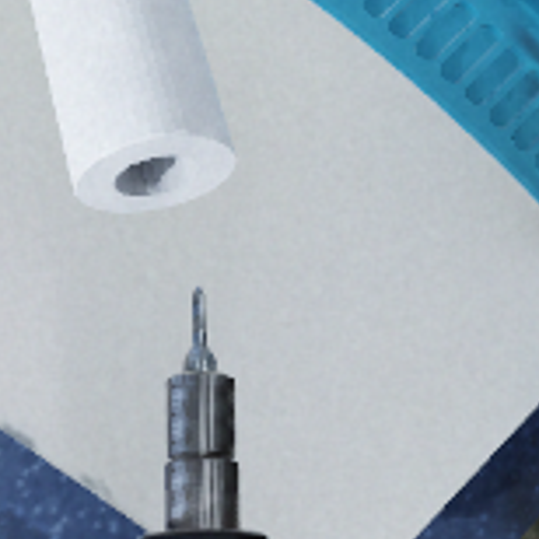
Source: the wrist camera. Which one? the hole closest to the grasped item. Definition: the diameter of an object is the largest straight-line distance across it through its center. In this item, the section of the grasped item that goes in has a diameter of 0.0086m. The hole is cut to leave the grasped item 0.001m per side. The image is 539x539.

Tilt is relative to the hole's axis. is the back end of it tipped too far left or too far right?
left
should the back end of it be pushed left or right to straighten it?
right
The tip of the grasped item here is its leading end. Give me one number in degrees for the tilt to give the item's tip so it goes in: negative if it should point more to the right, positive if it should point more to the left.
+11°
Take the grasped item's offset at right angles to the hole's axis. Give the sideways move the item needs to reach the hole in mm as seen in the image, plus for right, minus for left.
-1.7 mm
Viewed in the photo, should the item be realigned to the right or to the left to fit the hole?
Left
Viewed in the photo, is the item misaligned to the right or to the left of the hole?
Right
